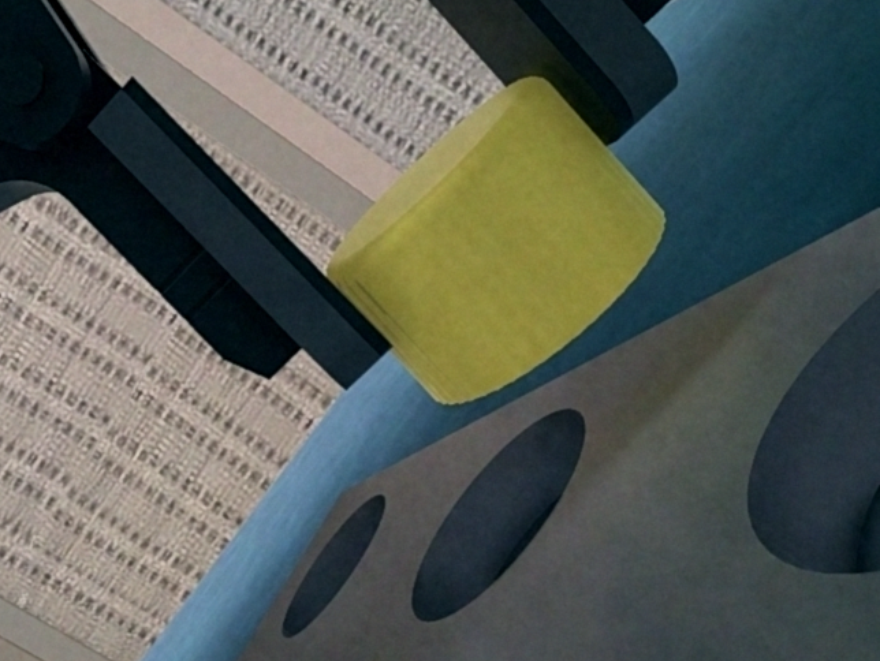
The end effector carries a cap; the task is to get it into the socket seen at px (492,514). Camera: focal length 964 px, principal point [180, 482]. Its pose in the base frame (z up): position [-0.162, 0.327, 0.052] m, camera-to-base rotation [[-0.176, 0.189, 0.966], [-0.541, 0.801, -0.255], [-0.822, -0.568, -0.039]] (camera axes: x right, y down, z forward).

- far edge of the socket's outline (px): [469, 485]
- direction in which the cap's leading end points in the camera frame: [0.71, 0.68, 0.17]
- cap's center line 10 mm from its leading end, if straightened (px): [467, 255]
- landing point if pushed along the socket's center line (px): [629, 370]

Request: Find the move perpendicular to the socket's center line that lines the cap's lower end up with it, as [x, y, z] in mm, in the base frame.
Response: [15.3, 16.8, 0.0]

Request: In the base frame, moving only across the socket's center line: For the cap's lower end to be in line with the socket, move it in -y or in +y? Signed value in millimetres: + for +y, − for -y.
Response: 16.8

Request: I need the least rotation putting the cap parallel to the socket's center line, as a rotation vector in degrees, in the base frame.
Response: [-7, 10, 0]

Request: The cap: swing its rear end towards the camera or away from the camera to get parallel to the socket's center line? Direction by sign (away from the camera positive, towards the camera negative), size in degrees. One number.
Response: 5

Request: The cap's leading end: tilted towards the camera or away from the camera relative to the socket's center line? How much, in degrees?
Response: 5° away

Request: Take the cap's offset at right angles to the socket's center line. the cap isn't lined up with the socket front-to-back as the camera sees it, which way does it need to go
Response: back, away from the camera

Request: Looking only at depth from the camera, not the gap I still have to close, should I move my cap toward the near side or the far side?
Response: Toward the far side.

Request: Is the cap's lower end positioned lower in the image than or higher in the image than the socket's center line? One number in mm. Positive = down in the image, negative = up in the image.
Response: -22.1

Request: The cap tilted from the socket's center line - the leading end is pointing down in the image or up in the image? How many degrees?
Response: 11° down

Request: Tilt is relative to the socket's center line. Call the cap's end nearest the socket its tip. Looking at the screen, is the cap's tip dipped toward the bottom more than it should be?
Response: Yes
